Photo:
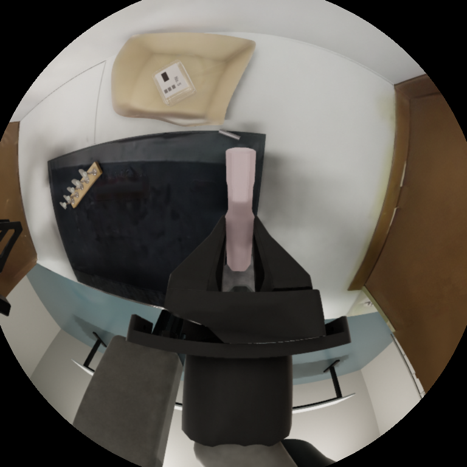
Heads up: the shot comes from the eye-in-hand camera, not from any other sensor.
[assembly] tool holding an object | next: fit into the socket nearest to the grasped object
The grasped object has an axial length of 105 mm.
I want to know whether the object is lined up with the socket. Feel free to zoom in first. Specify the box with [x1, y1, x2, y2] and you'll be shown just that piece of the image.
[130, 150, 320, 340]
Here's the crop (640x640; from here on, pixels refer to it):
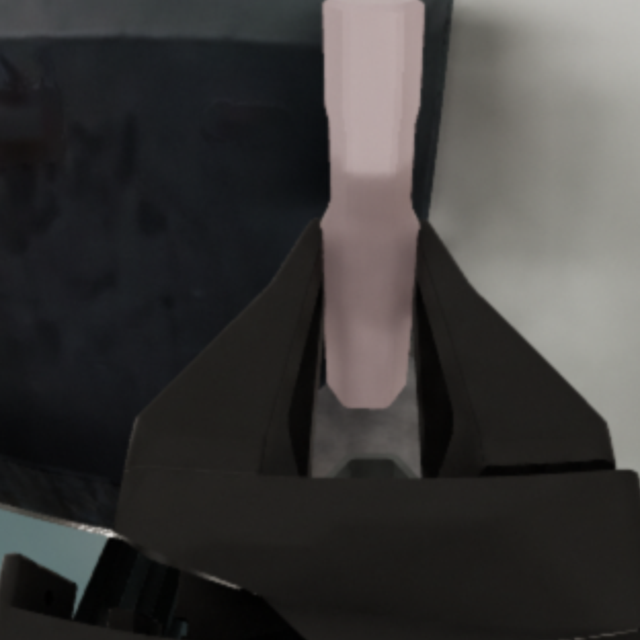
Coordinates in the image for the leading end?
(366, 384)
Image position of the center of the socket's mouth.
(370, 482)
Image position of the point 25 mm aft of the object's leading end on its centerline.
(368, 318)
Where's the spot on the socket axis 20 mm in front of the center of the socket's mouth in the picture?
(369, 436)
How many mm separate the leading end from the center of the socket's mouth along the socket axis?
39 mm
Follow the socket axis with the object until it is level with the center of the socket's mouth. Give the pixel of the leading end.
(369, 482)
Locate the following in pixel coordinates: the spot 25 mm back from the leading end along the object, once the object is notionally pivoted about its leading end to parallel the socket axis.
(363, 306)
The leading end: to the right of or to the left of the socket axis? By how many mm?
0 mm
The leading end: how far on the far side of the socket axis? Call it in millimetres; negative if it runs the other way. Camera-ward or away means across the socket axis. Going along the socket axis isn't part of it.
0
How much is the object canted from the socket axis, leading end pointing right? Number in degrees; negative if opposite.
-2
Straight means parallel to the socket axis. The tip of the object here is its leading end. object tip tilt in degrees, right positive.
-2
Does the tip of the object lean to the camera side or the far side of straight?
It leans to the far side, by 13°.
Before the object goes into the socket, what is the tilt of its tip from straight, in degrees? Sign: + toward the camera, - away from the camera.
-13°
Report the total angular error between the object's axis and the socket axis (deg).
13
